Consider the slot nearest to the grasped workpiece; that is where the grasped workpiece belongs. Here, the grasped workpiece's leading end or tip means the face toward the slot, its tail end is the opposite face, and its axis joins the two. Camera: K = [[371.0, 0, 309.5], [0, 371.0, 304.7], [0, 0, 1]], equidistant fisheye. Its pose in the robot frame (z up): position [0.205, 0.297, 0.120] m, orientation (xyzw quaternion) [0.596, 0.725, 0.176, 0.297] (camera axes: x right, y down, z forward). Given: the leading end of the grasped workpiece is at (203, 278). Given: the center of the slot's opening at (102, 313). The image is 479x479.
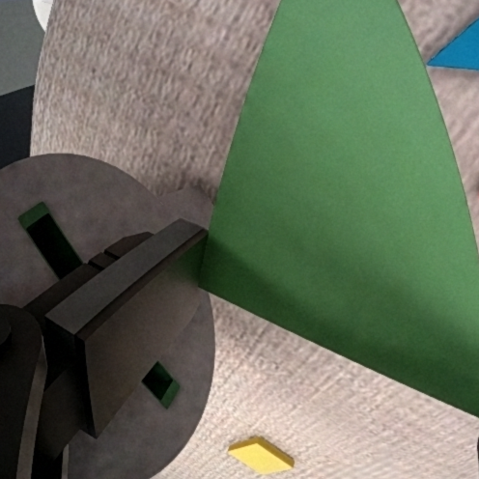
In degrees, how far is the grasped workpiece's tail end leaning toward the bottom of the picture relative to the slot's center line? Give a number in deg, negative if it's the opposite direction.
1
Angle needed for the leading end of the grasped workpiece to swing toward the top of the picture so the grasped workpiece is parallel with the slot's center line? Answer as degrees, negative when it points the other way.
-1
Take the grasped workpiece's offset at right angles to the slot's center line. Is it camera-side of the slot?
No.
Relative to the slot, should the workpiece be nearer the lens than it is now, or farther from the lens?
Nearer
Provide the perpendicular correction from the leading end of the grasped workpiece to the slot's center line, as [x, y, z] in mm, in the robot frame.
[-1.2, -0.7, 2.5]
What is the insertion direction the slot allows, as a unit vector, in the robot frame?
[0.53, -0.85, 0.00]
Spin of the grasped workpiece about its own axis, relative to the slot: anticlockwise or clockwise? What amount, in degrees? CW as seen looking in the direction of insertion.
2 degrees clockwise
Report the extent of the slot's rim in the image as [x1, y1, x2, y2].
[25, 212, 173, 401]
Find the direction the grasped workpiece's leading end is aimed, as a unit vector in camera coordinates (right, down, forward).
[-0.89, 0.18, 0.42]
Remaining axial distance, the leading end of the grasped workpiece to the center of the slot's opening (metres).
0.034 m
